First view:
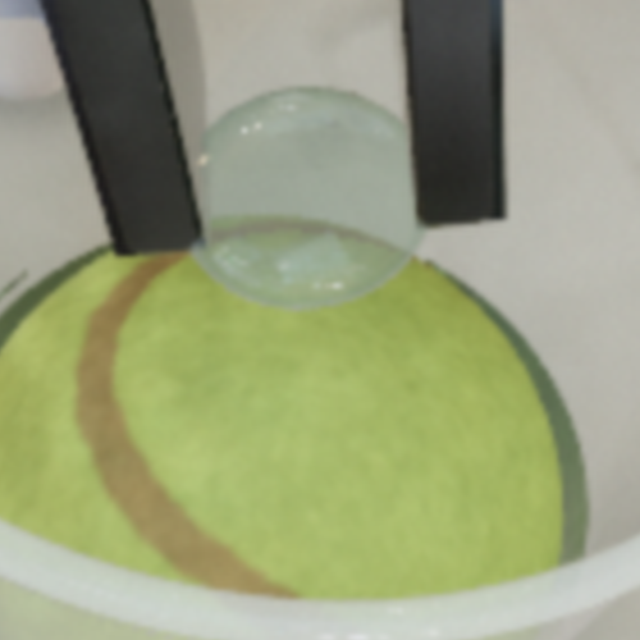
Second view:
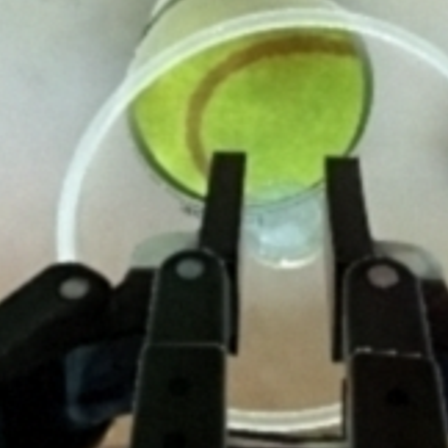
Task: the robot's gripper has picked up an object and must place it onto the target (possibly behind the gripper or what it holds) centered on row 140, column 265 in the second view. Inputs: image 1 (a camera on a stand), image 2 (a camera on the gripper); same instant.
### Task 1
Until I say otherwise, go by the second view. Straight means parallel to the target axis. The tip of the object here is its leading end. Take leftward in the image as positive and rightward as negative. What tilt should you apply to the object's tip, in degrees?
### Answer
10°
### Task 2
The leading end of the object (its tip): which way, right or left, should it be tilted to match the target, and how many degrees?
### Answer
Left, 10°
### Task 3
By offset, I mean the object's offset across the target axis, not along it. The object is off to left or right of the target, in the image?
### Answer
Left
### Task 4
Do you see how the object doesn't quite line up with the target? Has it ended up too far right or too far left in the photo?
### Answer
It's ended up too far left.
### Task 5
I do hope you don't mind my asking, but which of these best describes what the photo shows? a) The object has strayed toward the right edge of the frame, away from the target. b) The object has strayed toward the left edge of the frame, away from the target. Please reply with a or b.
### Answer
b
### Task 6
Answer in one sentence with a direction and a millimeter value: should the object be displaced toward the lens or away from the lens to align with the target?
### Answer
It should be displaced 3.3 mm toward the lens.
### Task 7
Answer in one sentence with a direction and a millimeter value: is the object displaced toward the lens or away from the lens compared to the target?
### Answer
It is displaced 3.3 mm away from the lens.
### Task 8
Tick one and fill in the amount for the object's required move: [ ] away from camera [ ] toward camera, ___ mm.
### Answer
Toward camera, 3.3 mm
